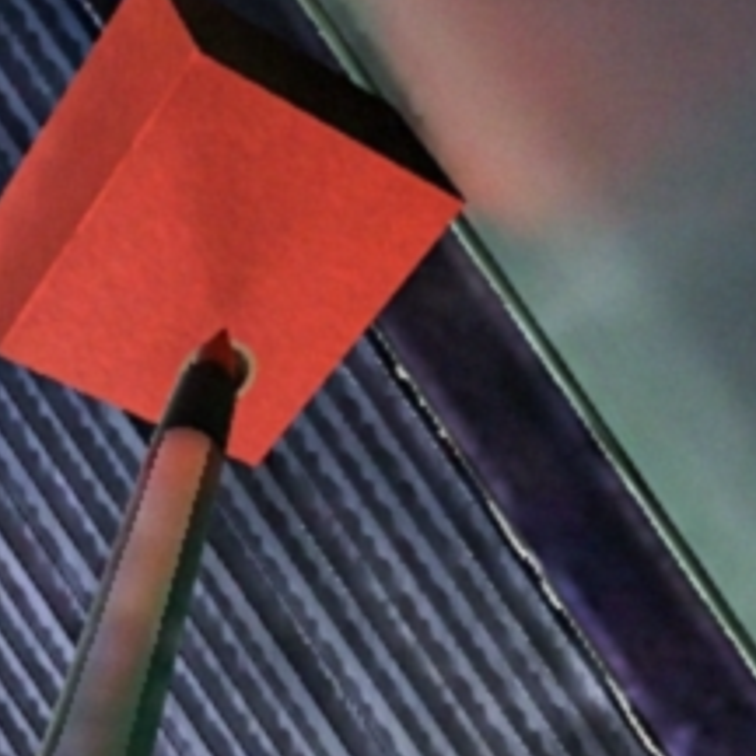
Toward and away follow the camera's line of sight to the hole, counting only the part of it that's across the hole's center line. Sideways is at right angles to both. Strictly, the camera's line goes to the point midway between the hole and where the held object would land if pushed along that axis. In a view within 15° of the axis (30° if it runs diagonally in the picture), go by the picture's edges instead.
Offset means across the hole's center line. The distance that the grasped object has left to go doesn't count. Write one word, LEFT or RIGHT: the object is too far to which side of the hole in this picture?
RIGHT

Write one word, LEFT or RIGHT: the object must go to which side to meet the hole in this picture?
LEFT

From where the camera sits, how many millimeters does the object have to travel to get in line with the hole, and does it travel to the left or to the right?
3.8 mm, to the left

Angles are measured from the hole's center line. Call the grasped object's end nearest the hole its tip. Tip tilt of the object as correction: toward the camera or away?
As correction, the tip should be tilted 19° toward the camera.

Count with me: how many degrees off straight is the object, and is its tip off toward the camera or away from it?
19 degrees, away from the camera.

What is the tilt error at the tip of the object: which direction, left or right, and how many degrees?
Right, 13°

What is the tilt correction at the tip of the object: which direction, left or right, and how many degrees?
Left, 13°

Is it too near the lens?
Yes

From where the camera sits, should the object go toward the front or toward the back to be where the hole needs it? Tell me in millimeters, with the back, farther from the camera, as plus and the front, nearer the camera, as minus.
+8.5 mm

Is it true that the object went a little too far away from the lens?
No
